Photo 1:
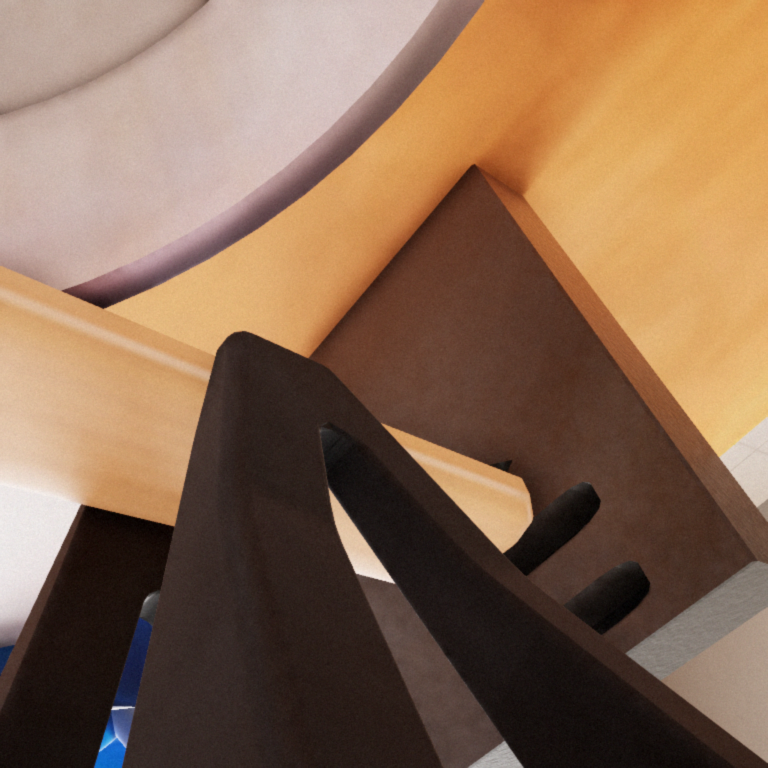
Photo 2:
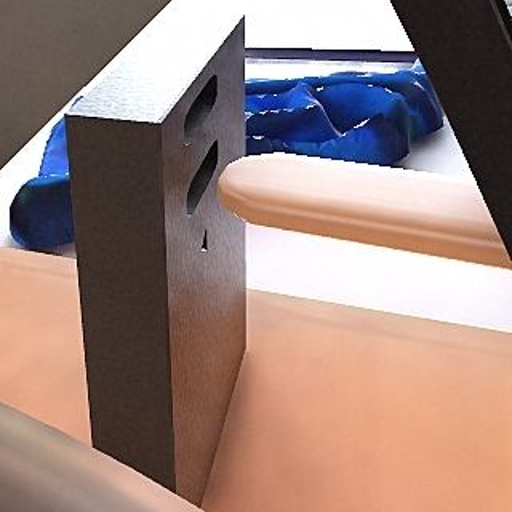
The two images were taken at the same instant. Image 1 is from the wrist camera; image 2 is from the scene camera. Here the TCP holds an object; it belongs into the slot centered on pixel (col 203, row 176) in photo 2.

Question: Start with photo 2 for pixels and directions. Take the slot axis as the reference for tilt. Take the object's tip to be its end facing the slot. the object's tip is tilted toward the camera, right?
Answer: no
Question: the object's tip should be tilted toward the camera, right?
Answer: yes
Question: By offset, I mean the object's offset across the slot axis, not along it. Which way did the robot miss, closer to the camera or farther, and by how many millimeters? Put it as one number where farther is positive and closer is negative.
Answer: +5.4 mm
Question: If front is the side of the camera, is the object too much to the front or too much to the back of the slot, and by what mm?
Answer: Too much to the back, 5.4 mm.
